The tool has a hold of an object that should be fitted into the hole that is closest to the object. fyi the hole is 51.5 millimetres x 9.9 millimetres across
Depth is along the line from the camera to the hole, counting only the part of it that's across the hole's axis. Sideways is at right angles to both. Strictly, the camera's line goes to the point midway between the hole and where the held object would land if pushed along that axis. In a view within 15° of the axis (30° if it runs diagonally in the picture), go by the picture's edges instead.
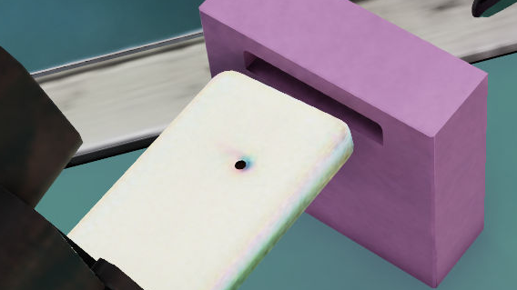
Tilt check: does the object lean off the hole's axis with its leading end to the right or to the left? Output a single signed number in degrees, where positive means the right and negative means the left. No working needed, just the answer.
-1.1

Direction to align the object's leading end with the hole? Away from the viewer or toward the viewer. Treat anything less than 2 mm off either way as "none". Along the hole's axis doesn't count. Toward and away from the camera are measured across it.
away

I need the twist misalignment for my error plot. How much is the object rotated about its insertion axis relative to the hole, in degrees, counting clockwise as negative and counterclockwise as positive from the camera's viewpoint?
7.0°

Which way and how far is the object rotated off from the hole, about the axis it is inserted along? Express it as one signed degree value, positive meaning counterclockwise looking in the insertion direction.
+7.0°

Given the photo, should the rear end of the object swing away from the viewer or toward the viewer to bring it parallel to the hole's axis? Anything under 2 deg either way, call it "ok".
ok

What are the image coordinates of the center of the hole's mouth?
(312, 96)

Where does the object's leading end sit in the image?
(291, 101)

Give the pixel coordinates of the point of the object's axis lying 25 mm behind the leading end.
(238, 161)

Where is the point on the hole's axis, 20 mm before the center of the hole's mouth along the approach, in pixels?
(270, 141)

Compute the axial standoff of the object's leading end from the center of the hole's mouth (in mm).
9.1

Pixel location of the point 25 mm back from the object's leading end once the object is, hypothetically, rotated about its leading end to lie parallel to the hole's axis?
(238, 159)

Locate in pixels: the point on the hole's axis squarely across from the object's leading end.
(293, 116)

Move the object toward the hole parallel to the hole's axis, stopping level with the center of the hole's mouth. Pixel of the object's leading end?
(310, 81)
